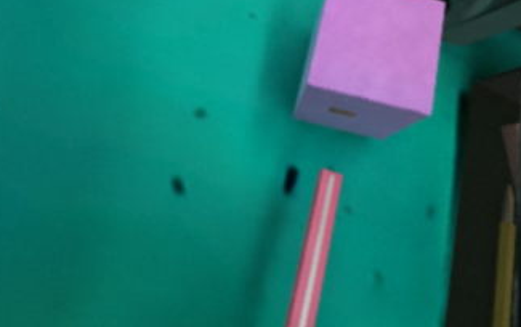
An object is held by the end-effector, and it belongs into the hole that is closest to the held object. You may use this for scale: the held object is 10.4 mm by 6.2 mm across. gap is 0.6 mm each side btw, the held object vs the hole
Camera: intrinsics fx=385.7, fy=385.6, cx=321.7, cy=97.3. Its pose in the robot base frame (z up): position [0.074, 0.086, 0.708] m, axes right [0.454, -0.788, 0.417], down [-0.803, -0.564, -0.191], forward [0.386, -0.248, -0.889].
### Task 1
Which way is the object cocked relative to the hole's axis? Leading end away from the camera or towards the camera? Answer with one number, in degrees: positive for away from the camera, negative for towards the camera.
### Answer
+13

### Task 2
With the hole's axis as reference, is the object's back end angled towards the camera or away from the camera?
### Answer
Towards

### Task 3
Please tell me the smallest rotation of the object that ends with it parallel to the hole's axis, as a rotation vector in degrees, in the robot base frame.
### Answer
[3, -11, 6]

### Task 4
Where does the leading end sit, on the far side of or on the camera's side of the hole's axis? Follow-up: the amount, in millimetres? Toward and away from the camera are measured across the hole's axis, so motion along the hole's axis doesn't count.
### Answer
Unclear from this view: probably between 7.0 mm to the camera's side and 5.0 mm to the far side. A closer look or another angle would help.

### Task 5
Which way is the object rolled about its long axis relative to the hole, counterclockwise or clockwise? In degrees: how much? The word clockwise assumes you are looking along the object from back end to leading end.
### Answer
Unclear from this view: somewhere between 34 degrees clockwise and 1 degree clockwise. I'd look again from closer, or from another side.

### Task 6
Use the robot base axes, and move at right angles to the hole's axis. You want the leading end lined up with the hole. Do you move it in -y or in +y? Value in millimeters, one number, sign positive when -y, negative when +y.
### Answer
-0.3

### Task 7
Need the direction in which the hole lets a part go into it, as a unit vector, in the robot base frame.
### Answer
[0.96, 0.29, 0.00]

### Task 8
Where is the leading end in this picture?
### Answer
(331, 172)

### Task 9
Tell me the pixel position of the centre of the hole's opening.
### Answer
(341, 112)

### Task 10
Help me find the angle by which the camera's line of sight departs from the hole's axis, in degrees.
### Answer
74 degrees

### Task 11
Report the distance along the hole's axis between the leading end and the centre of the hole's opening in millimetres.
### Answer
30.0 mm

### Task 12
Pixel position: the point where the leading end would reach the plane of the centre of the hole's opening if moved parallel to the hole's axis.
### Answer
(342, 112)
